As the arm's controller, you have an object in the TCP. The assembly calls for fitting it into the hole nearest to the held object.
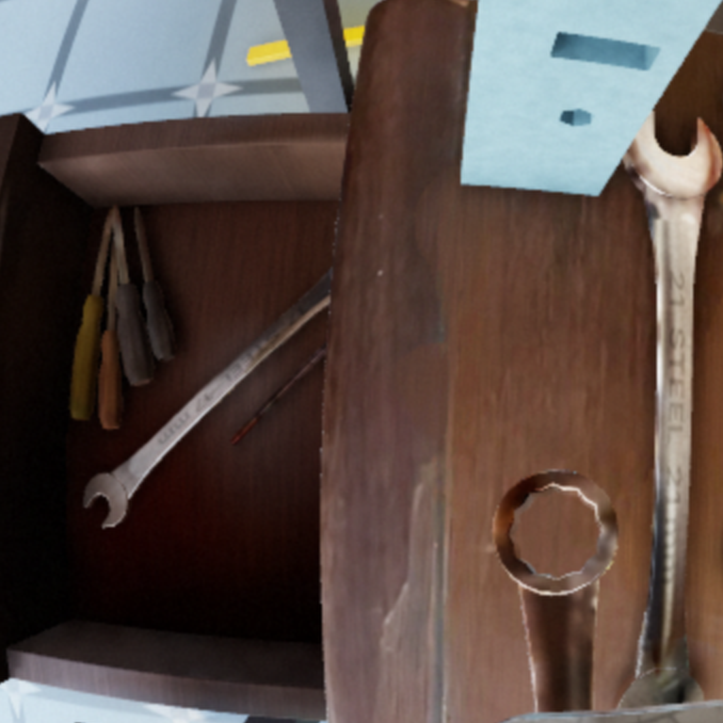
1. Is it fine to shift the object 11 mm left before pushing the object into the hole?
Not yet. That move goes the wrong way. Tilt the object's back end 5° left and 11° away from the camera, pivoting on its leading end. Twist it 15° clockwise, as seen from its back end. Move the object 11 mm right. Then slide it straight in.
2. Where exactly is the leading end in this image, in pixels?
[554, 472]
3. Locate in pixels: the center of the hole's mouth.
[605, 51]
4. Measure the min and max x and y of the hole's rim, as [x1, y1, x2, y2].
[549, 31, 661, 71]
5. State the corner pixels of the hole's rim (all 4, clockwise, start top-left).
[557, 31], [661, 47], [648, 71], [549, 56]
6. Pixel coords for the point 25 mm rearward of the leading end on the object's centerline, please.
[558, 575]
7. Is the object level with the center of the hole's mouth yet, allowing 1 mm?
No
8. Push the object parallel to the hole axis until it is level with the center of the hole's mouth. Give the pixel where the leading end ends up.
[567, 50]
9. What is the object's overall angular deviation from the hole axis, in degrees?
12°
